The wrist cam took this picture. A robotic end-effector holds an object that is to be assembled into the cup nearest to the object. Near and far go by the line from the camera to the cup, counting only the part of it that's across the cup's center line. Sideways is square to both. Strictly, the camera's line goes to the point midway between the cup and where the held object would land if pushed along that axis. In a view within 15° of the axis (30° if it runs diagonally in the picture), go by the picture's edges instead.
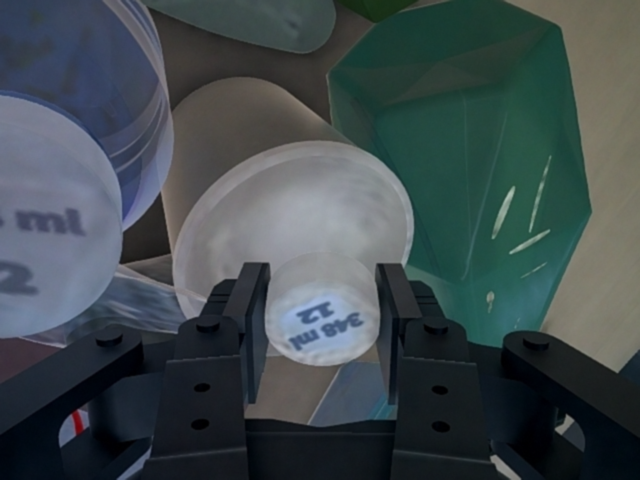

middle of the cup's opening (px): (303, 263)
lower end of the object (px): (322, 294)
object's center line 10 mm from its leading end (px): (322, 318)
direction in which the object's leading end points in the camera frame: [0.00, -0.57, 0.82]
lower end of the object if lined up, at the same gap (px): (321, 293)
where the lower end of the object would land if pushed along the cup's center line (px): (303, 263)
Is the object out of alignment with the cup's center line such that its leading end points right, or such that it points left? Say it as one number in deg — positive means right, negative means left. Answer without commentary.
19
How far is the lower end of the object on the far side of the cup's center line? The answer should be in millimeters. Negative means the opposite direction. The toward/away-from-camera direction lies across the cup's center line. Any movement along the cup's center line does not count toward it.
0.2
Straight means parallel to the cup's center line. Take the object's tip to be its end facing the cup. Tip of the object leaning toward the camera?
No
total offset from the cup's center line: 0.3 mm
